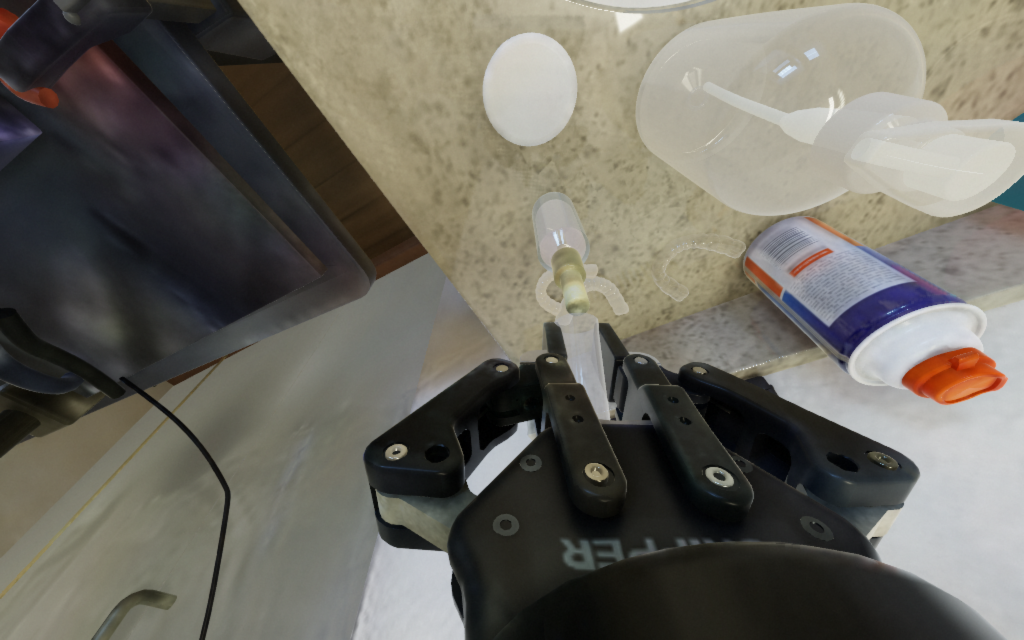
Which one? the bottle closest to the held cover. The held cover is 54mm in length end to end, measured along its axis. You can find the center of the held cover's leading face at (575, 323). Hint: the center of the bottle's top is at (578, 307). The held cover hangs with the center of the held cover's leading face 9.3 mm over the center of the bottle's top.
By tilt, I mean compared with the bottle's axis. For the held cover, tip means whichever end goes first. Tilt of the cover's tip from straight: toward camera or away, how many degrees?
Toward, 21°
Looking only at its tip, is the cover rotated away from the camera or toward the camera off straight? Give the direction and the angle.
Toward the camera, 21°
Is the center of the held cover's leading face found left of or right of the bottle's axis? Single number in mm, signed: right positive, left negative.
-3.0
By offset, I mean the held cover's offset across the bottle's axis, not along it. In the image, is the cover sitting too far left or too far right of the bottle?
Left
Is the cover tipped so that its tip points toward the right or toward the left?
Its tip points toward the right.
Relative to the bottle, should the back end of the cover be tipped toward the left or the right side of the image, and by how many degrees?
Toward the right side, 7 degrees
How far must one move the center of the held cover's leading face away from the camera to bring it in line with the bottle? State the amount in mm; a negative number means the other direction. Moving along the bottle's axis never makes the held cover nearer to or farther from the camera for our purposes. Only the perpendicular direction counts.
-2.0
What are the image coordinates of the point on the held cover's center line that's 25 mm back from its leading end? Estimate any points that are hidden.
(580, 372)
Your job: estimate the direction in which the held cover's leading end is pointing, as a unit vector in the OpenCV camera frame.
[0.01, -0.87, 0.50]
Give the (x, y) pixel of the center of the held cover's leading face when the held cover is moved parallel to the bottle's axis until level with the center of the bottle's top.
(573, 312)
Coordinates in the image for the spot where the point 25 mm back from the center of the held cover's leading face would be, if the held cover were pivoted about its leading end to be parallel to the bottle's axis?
(584, 360)
